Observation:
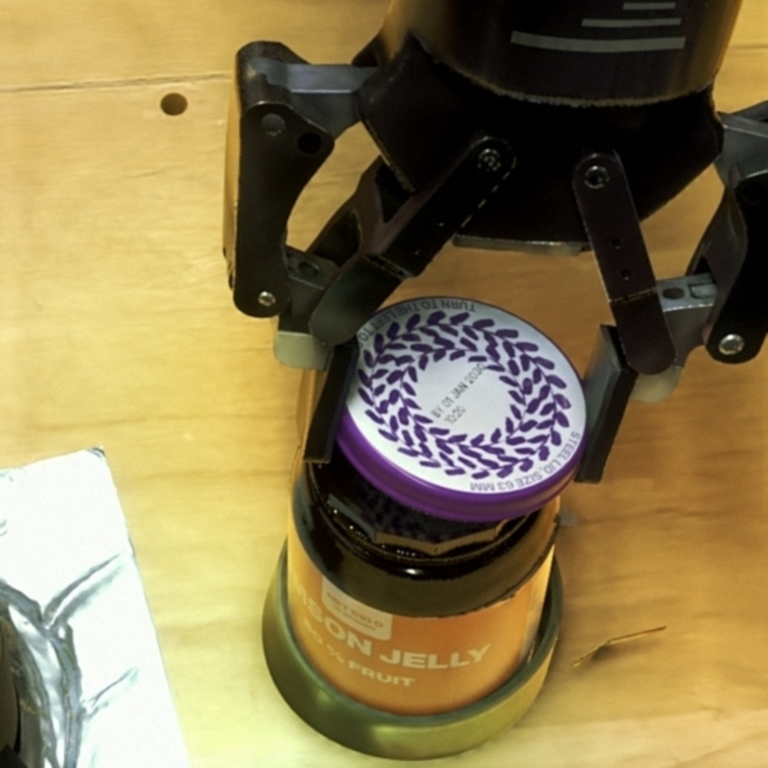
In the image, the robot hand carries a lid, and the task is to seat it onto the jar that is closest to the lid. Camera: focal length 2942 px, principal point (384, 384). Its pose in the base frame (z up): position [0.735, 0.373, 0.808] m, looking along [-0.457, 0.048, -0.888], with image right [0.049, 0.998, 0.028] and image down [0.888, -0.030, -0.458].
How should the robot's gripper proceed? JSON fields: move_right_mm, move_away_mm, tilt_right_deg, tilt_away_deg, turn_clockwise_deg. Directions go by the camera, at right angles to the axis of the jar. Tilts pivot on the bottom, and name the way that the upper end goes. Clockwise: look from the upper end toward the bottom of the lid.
{"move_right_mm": -5.8, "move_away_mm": 1.1, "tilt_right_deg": -9, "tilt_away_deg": -14, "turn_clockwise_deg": 0}

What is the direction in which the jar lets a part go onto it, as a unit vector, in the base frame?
[0.00, 0.00, -1.00]

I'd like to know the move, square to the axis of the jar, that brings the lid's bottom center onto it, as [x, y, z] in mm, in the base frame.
[-1.9, -5.6, 0.0]

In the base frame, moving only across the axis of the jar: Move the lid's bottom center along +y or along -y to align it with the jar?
-y

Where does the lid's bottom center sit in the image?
(455, 416)

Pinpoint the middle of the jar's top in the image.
(430, 436)

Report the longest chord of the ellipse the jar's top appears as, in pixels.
235

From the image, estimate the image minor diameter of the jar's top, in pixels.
207

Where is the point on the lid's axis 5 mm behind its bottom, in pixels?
(460, 404)

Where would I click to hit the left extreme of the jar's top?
(312, 424)

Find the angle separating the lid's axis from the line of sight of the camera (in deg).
41.6

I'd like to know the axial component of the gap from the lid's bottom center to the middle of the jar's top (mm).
14.5

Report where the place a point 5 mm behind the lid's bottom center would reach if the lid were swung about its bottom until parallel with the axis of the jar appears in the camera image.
(456, 407)

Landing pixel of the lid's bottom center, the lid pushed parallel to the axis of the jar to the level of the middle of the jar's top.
(452, 442)
